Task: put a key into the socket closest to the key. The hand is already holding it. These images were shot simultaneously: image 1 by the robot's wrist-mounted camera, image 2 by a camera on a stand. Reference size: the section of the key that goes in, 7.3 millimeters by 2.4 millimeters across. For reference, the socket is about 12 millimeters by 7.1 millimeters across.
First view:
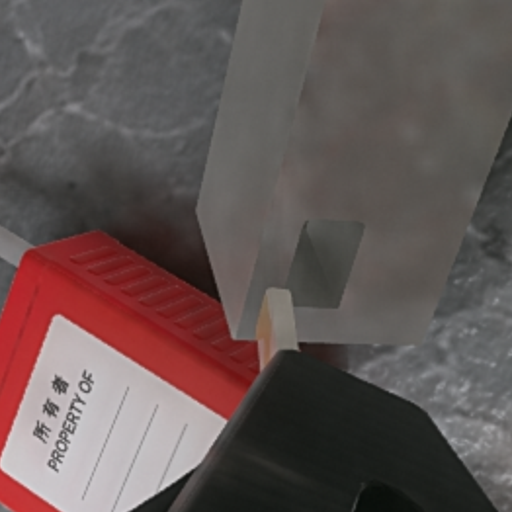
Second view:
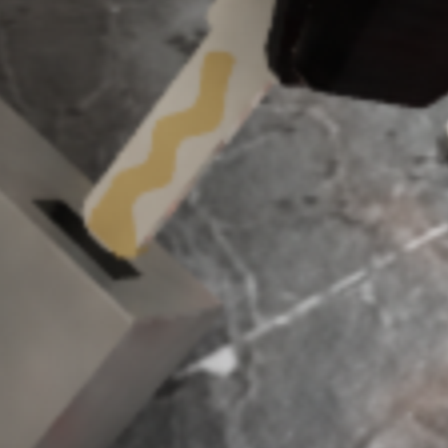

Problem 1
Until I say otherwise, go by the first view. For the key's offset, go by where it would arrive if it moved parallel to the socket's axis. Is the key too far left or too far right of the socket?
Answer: left

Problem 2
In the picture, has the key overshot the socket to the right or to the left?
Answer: It has overshot to the left.

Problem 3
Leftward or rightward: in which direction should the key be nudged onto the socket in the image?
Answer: Rightward

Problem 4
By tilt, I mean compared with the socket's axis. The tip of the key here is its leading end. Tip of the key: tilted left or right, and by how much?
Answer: Right by 8°

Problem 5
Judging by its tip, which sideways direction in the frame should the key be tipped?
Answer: Left

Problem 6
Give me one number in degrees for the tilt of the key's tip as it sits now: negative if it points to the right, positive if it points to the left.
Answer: -8°
